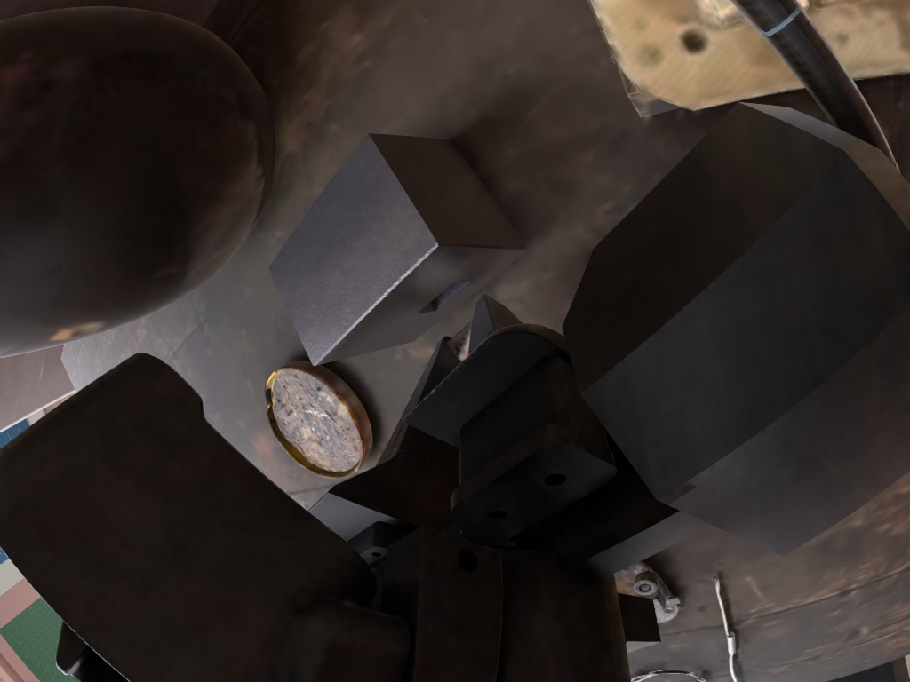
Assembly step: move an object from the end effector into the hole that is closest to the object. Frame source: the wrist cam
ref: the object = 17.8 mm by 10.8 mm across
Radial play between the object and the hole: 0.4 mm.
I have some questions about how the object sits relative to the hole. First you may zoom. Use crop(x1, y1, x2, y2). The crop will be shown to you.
crop(370, 240, 500, 370)
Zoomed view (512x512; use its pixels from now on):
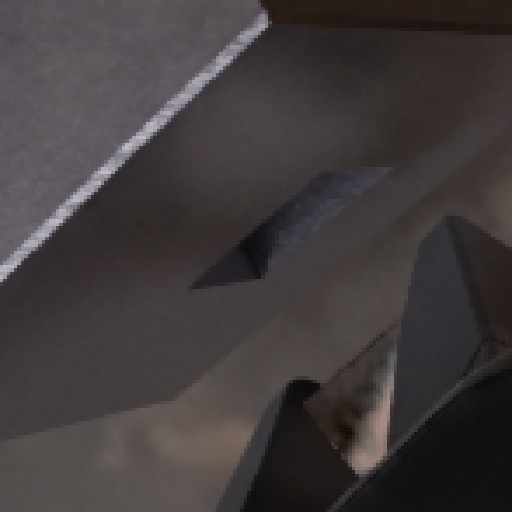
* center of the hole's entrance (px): [288, 228]
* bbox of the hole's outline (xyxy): [183, 166, 394, 291]
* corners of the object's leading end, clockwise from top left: [299, 404], [450, 271], [489, 261], [347, 386]
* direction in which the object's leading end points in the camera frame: [-0.61, -0.78, 0.12]
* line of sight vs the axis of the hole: 74 degrees
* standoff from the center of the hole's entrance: 13.5 mm
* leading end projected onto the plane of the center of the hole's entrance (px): [318, 202]

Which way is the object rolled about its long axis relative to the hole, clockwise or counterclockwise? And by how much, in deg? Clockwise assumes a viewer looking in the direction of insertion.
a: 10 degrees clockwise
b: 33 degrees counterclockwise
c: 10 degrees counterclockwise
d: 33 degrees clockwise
a

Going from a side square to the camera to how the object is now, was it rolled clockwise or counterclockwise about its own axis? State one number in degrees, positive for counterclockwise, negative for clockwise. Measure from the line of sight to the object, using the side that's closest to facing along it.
20

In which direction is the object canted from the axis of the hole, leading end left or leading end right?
left

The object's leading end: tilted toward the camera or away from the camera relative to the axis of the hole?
toward
